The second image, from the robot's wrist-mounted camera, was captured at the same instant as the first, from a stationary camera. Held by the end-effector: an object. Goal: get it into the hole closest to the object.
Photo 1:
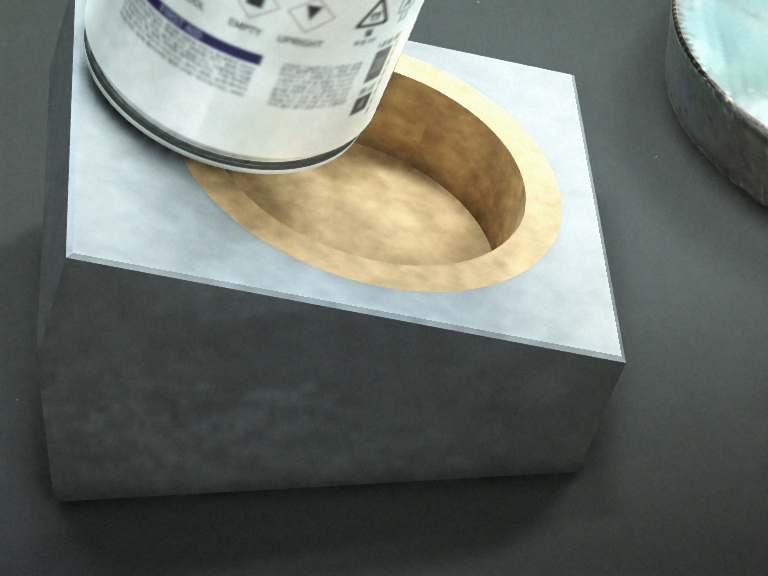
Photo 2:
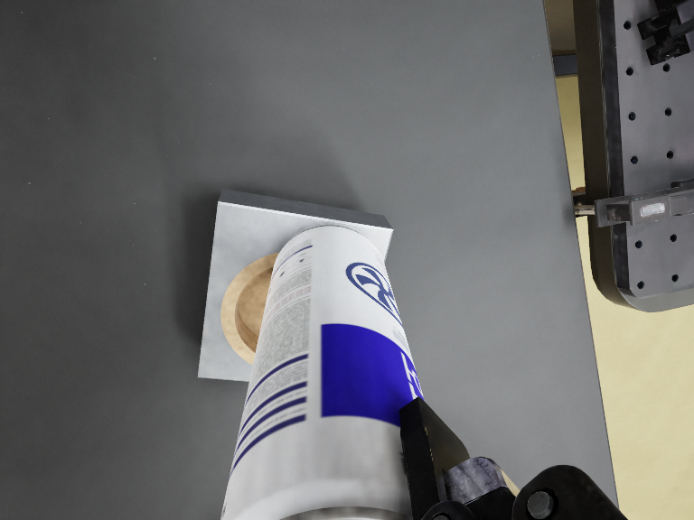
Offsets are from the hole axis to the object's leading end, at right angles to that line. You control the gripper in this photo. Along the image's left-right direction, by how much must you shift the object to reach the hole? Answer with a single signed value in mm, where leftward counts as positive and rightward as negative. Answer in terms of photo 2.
+23.3 mm

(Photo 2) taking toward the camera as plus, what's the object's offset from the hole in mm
+23.5 mm

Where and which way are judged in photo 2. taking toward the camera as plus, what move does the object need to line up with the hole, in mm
-23.5 mm

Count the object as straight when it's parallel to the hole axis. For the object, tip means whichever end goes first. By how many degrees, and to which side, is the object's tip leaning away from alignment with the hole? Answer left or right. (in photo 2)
5 degrees, right

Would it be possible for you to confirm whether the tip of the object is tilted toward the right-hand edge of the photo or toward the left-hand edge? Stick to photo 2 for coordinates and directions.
It is tilted toward the right-hand edge.
